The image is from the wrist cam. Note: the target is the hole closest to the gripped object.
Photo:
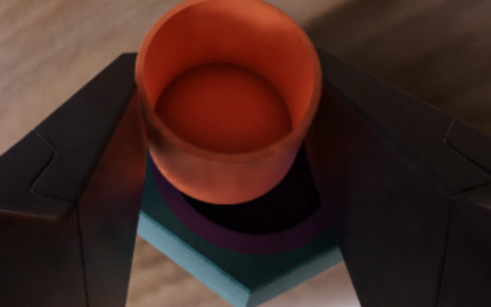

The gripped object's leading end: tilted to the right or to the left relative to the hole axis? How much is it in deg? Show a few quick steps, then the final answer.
Leading end at [221, 128]
20 mm back along its center line: [225, 83]
If it were straight, that would be at [223, 79]
The difference has a component of 2.6 px to the right
At about 6.23 px/mm, that's 2.6 / 6.23 = 0.4 mm
Its tail end leans asin(0.4 / 20) = 1° that way, so its leading end points to the left
Answer: left, 1°
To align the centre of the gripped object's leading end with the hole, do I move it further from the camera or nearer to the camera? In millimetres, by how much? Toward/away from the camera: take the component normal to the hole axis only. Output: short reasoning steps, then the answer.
Leading end at [221, 128], hole at [250, 144]
Gap along the axis ≈ 1.6 mm
Pushed straight in, it lands at [220, 131]
Its miss has a component of 8.2 px further from the camera
Scale that way ≈ 5.05 px/mm
Offset = 8.2 / 5.05 = 1.6 mm
Answer: nearer, 1.6 mm
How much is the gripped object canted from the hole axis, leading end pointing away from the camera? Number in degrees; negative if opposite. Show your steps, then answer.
If it were straight, the gripped object would be seen about 23° from end-on
It's seen about 21° from end-on
Its tail end leans 23 - 21 = 2° nearer to the camera, so its leading end points further from the camera
Answer: 2
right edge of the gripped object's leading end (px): [297, 140]
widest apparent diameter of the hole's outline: 175 px
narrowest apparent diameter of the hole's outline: 161 px
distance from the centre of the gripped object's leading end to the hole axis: 6.0 mm
